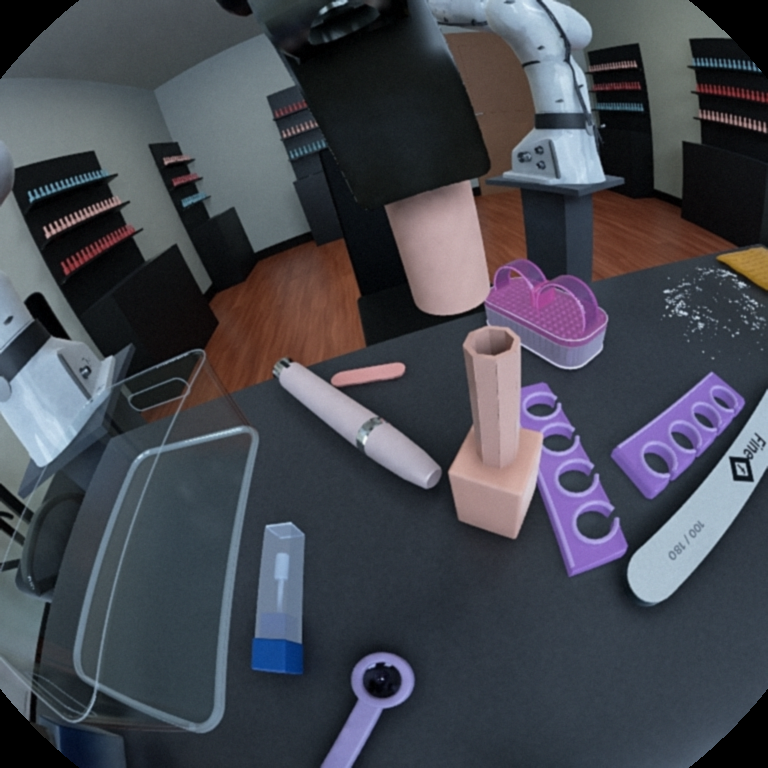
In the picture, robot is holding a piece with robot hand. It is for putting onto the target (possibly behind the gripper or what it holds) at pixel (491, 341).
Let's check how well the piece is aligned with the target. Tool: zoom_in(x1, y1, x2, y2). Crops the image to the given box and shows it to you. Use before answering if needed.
zoom_in(360, 140, 610, 390)
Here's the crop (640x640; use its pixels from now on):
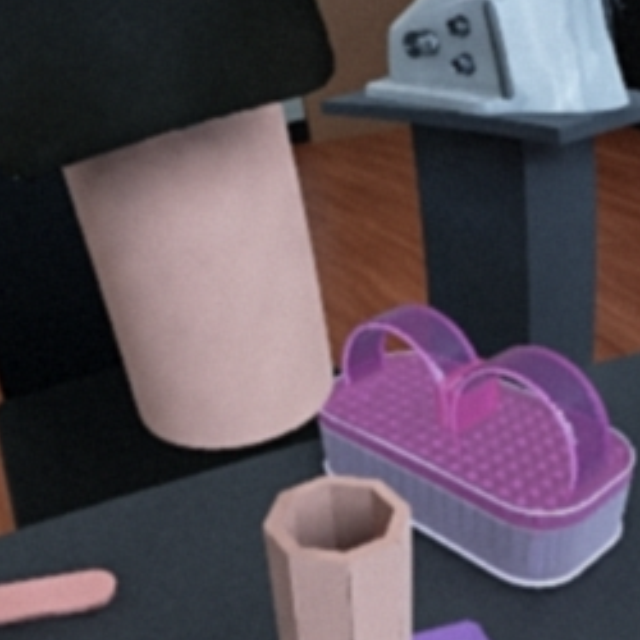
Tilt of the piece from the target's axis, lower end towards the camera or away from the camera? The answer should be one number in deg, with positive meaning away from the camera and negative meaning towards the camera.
6
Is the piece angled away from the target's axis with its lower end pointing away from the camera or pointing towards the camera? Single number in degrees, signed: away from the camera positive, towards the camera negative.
6
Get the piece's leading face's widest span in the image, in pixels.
197
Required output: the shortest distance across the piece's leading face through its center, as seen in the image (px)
107
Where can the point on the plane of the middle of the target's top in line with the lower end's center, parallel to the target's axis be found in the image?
[252, 489]
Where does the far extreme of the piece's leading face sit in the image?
[230, 339]
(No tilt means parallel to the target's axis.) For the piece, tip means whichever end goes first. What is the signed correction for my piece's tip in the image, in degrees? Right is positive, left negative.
-2°
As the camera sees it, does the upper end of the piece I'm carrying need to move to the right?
Yes
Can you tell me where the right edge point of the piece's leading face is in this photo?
[332, 372]
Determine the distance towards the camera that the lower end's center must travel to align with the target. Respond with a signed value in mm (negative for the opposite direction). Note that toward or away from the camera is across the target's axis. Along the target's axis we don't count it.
5.9
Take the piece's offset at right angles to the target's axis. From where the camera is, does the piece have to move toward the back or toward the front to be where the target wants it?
front
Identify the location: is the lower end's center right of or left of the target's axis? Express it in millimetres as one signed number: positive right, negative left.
-7.7
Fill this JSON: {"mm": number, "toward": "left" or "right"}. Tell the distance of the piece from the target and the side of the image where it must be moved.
{"mm": 7.7, "toward": "right"}
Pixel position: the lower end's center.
[235, 387]
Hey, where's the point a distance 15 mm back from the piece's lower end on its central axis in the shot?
[199, 238]
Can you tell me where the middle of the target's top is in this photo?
[337, 516]
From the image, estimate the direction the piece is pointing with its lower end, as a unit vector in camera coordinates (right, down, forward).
[0.30, 0.65, 0.69]
